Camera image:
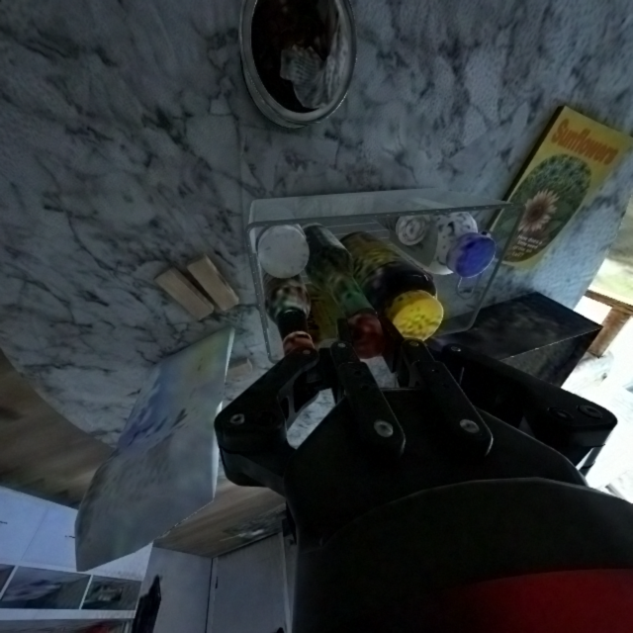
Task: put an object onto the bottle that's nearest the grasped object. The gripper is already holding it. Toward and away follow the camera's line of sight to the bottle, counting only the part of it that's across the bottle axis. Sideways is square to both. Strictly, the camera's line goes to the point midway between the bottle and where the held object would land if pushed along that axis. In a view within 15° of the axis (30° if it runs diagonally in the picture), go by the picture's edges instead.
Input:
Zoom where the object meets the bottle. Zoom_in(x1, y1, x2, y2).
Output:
zoom_in(300, 280, 400, 380)
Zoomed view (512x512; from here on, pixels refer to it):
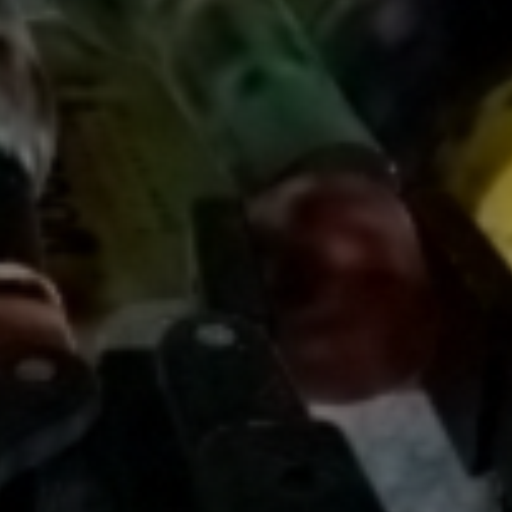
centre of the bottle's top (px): (328, 205)
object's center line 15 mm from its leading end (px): (338, 323)
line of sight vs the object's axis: 42°
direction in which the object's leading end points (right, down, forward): [-0.01, -0.62, 0.78]
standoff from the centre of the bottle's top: 8.9 mm
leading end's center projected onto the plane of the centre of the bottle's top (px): (295, 206)
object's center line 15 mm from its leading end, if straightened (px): (363, 316)
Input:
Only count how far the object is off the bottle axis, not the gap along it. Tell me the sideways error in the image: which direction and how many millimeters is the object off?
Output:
Left, 3.9 mm
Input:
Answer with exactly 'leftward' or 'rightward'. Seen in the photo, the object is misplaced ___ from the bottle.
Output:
leftward
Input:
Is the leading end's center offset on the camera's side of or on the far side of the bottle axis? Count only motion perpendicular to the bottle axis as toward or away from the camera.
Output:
camera's side
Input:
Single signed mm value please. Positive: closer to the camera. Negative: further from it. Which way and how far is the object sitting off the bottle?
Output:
3.2
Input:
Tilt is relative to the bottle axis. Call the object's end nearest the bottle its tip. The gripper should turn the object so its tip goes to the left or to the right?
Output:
So the tip goes to the left.
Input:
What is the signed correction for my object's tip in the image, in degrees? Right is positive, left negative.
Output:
-12°
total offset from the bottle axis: 5.0 mm
